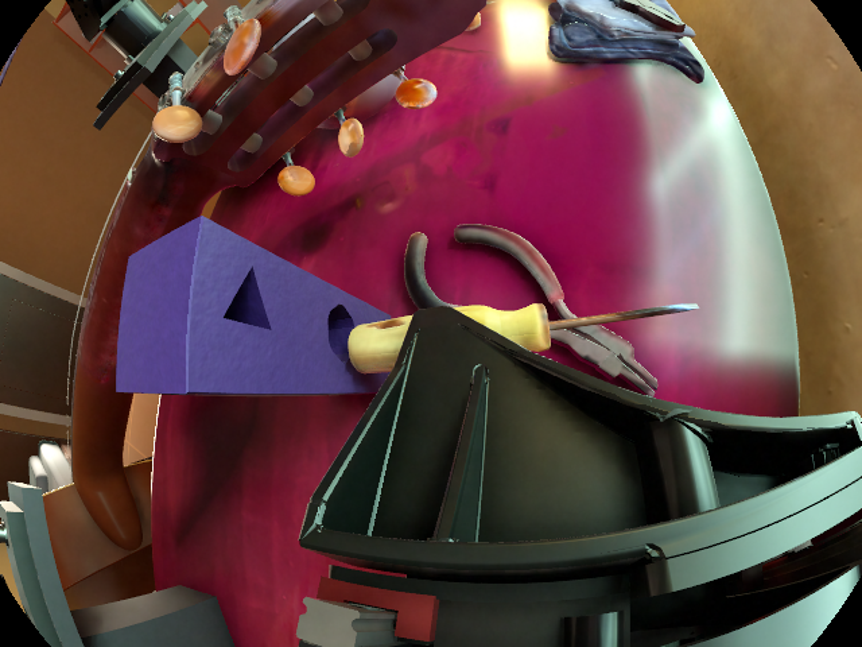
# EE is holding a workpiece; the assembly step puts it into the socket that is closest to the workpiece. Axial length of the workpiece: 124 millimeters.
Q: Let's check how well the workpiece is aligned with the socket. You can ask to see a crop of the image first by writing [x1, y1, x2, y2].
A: [290, 210, 550, 470]
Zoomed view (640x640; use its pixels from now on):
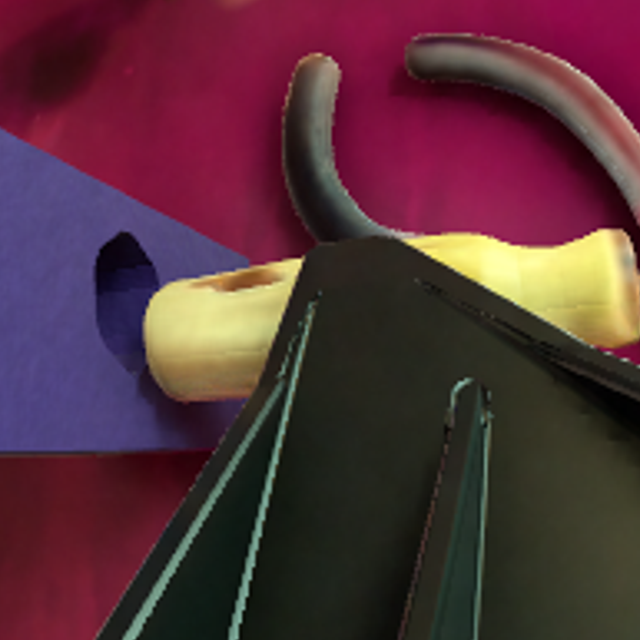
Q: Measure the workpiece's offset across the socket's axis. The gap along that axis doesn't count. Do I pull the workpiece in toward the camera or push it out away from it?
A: Pull it in toward the camera, 3.8 mm.
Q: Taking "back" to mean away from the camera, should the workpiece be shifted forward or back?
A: forward
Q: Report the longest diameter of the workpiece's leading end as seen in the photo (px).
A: 116 px
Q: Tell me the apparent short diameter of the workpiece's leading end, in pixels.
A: 50 px
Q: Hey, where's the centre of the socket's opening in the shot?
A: (130, 301)
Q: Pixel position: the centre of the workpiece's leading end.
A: (167, 343)
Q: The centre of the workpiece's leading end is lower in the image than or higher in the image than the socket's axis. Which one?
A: Lower
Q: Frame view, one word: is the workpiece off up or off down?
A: down
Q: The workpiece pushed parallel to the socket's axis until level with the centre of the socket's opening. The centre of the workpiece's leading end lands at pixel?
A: (147, 345)
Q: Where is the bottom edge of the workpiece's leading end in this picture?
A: (175, 400)
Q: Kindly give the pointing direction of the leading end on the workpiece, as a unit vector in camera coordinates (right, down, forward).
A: [-0.97, 0.13, 0.23]
